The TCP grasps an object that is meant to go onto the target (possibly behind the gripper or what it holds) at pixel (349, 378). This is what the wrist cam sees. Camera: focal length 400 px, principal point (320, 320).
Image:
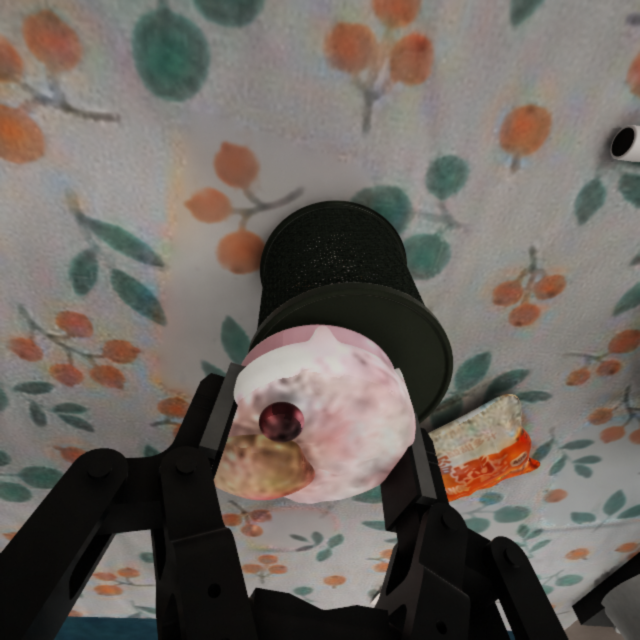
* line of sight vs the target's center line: 41.8°
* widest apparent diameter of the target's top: 198 px
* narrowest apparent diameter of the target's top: 150 px
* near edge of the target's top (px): (343, 293)
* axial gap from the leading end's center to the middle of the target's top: 7 mm
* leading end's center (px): (316, 388)
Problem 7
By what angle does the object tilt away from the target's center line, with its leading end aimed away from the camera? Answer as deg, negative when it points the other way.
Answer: 0.2
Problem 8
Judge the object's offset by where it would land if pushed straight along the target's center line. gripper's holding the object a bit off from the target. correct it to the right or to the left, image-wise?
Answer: to the right
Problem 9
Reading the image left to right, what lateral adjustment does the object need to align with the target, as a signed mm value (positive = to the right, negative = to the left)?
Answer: +13 mm
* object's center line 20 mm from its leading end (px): (317, 427)
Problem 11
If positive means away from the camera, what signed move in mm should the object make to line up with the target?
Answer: +3 mm
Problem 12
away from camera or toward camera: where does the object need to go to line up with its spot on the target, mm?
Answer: away from camera, 3 mm
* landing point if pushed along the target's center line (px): (315, 376)
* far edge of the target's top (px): (353, 443)
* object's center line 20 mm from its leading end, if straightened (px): (318, 427)
